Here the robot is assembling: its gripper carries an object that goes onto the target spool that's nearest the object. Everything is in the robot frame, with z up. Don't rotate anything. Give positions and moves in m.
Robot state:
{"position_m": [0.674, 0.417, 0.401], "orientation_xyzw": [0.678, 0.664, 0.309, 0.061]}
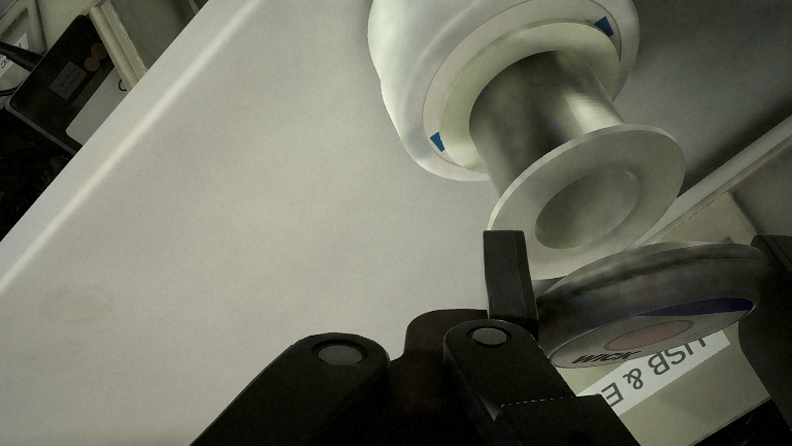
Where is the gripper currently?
[0.674, 0.417, 0.401]

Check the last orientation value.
[0.678, 0.664, 0.309, 0.061]

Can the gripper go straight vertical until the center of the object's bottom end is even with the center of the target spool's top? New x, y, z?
[0.674, 0.417, 0.377]
